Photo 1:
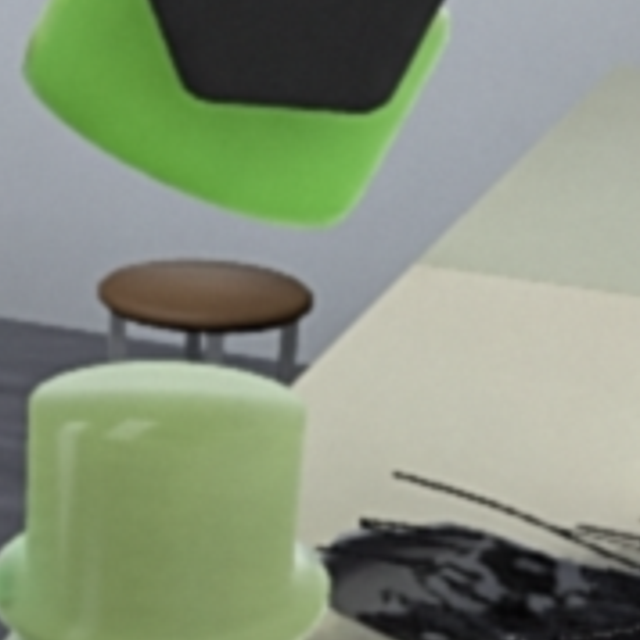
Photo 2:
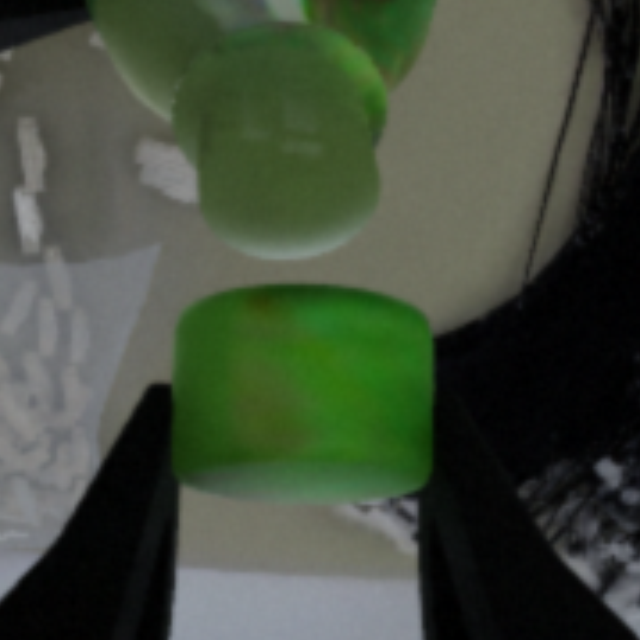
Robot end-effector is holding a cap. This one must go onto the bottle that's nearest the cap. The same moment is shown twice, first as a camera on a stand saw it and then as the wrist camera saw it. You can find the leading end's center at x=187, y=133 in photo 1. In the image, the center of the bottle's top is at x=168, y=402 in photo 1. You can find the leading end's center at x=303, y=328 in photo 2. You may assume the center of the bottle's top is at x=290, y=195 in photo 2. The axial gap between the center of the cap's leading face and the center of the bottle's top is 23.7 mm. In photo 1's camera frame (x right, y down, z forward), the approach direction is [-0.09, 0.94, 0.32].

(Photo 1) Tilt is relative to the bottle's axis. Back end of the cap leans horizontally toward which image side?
Right

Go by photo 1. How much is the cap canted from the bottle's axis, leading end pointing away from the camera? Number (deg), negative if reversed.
8

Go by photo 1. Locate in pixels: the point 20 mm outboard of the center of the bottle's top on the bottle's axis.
x=179, y=176

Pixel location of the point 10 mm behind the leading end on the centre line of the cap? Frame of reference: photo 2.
x=302, y=409

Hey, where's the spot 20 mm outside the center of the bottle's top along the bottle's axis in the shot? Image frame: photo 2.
x=302, y=303

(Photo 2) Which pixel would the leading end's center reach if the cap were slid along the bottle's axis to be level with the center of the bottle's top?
x=288, y=197

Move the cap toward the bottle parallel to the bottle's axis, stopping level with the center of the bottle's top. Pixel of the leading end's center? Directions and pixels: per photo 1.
x=173, y=403

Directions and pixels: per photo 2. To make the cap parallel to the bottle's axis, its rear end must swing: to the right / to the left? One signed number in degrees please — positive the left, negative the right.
-7
